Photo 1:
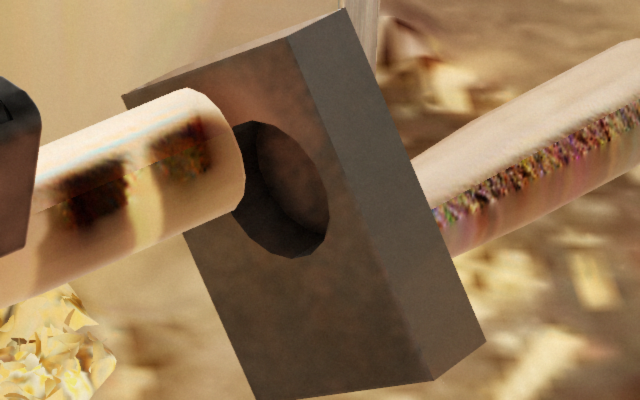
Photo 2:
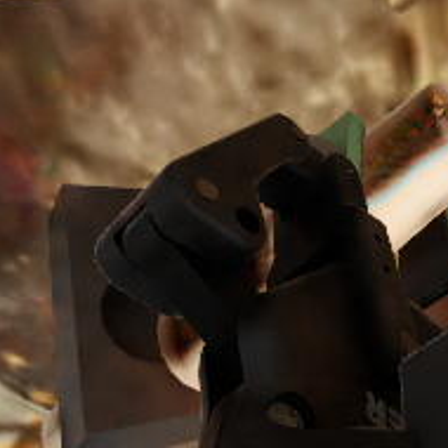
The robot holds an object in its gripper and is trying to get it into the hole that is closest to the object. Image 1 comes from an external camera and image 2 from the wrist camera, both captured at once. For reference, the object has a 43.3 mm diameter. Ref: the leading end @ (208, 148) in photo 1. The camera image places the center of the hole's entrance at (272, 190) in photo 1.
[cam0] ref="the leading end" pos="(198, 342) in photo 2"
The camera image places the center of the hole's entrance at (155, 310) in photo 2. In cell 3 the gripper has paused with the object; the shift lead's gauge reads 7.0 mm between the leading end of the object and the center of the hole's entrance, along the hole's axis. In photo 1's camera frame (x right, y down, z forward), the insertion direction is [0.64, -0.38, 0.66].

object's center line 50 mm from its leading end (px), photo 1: (80, 204)
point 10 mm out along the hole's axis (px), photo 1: (252, 202)
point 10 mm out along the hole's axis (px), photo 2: (163, 297)
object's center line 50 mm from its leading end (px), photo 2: (273, 278)
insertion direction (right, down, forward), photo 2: [-0.48, 0.75, 0.47]
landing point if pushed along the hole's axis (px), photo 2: (192, 351)
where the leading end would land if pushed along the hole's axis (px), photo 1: (222, 140)
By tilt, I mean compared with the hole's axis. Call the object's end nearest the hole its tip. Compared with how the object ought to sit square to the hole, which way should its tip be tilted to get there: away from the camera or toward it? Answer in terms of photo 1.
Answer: Away from the camera
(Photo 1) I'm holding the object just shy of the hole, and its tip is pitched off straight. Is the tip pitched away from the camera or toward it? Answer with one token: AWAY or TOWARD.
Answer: TOWARD
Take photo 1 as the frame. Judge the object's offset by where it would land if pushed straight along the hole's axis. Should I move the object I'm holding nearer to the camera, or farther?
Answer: I should move it nearer.
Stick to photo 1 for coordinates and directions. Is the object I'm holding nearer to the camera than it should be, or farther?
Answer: It's farther than it should be.
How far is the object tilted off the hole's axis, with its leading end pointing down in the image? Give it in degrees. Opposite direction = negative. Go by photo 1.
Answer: +5
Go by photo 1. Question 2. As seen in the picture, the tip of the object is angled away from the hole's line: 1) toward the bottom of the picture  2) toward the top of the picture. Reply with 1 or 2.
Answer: 1
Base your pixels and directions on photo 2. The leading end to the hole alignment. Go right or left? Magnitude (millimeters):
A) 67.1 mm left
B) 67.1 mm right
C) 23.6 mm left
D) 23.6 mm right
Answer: C
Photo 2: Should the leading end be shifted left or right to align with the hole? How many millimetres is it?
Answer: left, 23.6 mm
